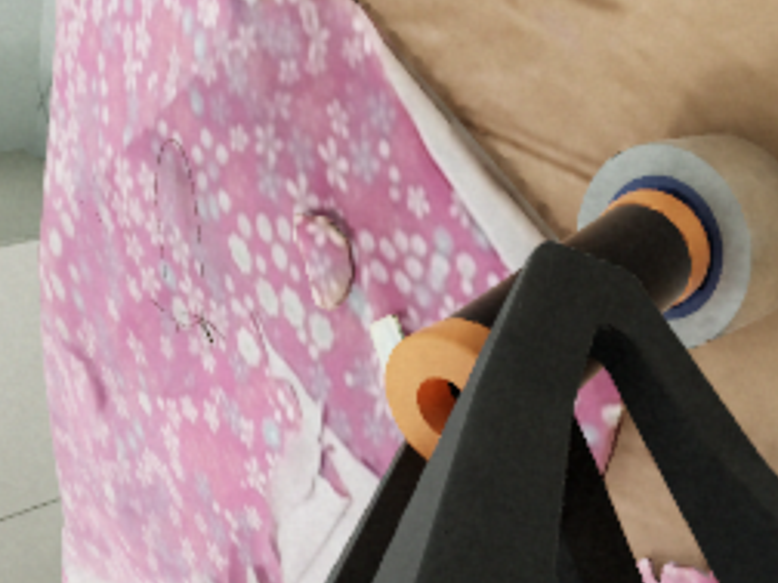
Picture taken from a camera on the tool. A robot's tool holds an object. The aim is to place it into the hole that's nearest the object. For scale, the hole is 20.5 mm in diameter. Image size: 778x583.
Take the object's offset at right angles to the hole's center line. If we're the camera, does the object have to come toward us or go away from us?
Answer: away from us
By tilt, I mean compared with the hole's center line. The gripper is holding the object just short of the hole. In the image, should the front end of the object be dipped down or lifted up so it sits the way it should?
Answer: down
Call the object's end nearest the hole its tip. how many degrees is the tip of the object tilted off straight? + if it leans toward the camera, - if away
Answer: -4°
